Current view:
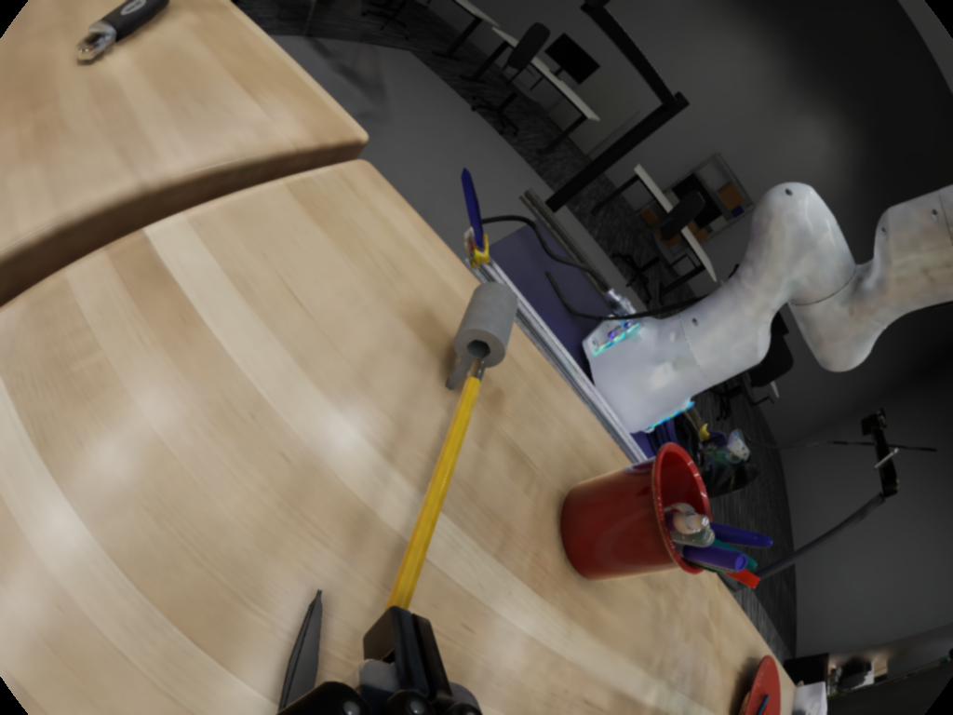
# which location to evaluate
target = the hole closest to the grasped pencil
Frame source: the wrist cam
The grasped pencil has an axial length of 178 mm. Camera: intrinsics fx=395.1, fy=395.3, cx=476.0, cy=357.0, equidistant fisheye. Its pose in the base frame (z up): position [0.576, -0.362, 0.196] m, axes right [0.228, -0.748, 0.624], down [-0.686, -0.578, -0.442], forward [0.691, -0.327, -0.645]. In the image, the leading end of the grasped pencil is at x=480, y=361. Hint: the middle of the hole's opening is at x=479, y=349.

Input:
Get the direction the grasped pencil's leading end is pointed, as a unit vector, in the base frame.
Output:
[1.00, -0.02, -0.01]
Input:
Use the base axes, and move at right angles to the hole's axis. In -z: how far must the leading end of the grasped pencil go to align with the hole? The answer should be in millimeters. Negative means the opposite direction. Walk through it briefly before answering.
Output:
Move right ≈ -2.8 mm, along [0.00, -0.89, 0.46]
Move away from the camera ≈ 2.3 mm, along [0.00, -0.46, -0.89]
z: -2.8 × 0.46 + 2.3 × -0.89 = -3.3 mm
Answer: 3.3
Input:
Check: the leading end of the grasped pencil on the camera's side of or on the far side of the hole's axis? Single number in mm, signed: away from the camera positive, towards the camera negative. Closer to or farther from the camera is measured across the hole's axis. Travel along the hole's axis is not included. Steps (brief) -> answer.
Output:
Leading end at x=480, y=361, hole at x=479, y=349
Gap along the axis ≈ 11.0 mm
Pushed straight in, it lands at x=484, y=347
Its miss has a component of 3.0 px towards the camera
Scale that way ≈ 1.3 px/mm
Offset = 3.0 / 1.3 = 2.3 mm
Answer: -2.3
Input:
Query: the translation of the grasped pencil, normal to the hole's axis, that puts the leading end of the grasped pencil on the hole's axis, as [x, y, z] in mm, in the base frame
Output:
[0.0, 1.4, -3.3]
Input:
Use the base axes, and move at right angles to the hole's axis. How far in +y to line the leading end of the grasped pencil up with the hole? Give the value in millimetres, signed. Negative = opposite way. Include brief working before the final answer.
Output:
Move right ≈ -2.8 mm, along [0.00, -0.89, 0.46]
Move away from the camera ≈ 2.3 mm, along [0.00, -0.46, -0.89]
y: -2.8 × -0.89 + 2.3 × -0.46 = 1.4 mm
Answer: 1.4
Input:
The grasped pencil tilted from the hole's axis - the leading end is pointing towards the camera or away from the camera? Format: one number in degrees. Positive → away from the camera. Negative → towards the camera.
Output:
1
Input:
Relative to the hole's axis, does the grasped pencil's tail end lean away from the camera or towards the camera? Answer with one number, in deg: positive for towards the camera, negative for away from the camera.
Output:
1
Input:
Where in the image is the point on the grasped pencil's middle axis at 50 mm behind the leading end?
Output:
x=454, y=438
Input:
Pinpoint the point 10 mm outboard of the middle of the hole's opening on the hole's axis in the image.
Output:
x=474, y=361
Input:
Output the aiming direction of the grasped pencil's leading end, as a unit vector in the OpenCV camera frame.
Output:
[0.23, -0.67, 0.71]
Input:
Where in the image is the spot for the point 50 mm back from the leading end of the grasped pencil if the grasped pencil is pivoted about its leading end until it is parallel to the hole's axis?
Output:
x=455, y=440
